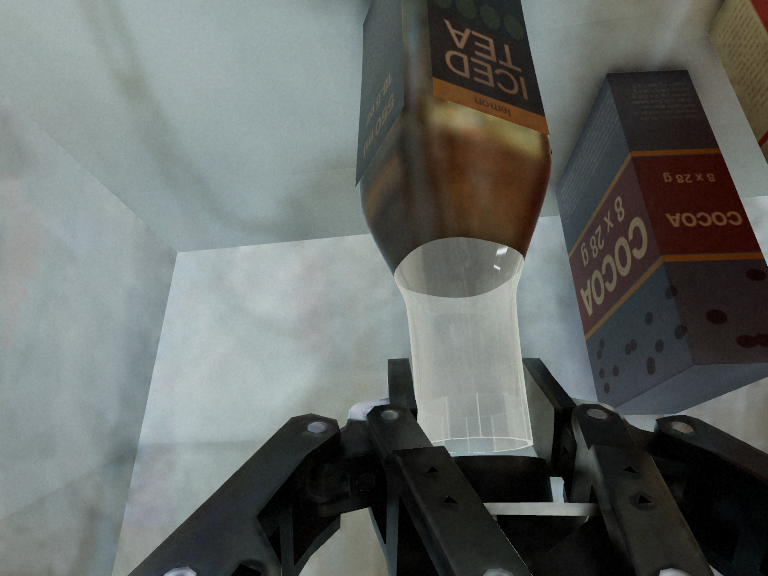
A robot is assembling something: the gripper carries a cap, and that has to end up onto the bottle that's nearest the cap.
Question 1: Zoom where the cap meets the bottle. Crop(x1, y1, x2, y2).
crop(390, 336, 630, 576)
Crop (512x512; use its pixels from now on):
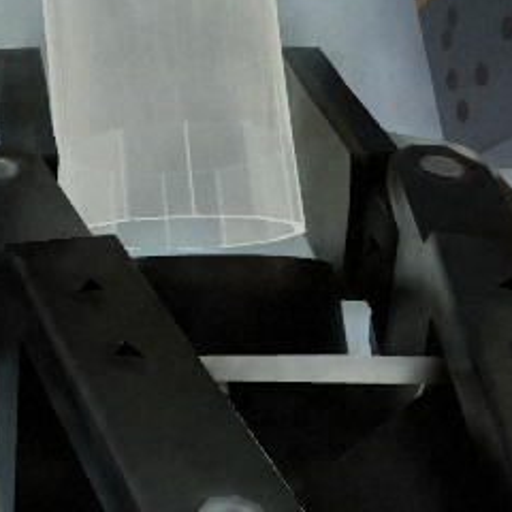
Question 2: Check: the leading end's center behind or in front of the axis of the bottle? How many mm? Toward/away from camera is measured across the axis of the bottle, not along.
Hard to tell from this view: somewhere between 11 mm in front and 0 mm. A closer look or another angle would help.
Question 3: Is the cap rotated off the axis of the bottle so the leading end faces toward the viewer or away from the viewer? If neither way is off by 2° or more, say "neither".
neither
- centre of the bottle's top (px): [179, 235]
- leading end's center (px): [183, 270]
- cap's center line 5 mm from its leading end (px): [186, 308]
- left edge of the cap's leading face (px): [38, 273]
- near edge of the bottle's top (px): [178, 217]
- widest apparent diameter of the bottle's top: 249 px
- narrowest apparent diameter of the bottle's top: 33 px
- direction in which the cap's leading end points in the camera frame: [-0.01, -0.91, 0.43]
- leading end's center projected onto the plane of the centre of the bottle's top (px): [180, 233]
